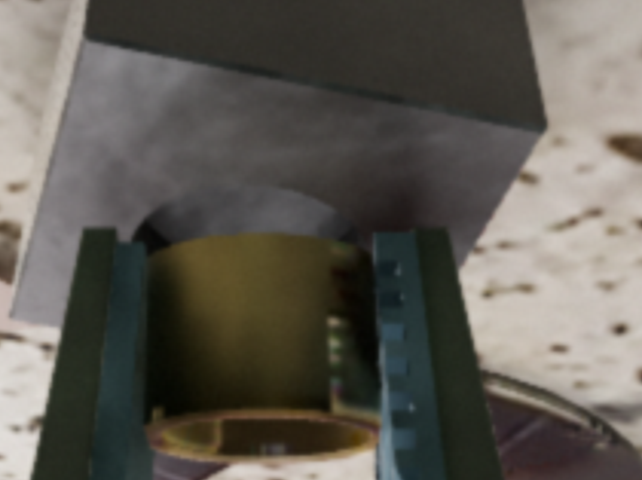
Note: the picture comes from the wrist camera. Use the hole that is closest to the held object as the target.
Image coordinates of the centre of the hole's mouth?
[248, 262]

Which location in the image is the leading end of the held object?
[263, 273]

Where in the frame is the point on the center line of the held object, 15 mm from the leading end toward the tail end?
[265, 416]

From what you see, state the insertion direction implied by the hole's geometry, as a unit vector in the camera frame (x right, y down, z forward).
[0.08, -0.67, 0.73]

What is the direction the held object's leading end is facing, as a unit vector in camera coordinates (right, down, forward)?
[0.03, -0.88, 0.47]

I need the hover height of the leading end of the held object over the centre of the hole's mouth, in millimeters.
8.8 mm

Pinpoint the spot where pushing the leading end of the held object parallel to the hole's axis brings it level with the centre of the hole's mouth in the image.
[263, 210]

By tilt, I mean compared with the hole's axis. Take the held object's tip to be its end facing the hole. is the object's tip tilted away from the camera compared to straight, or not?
no

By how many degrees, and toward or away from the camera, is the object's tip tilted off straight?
20 degrees, toward the camera.

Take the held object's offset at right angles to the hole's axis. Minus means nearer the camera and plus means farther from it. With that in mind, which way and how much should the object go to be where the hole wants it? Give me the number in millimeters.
+9.3 mm

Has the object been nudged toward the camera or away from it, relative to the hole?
Toward it

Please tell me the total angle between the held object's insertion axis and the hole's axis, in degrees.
20 degrees
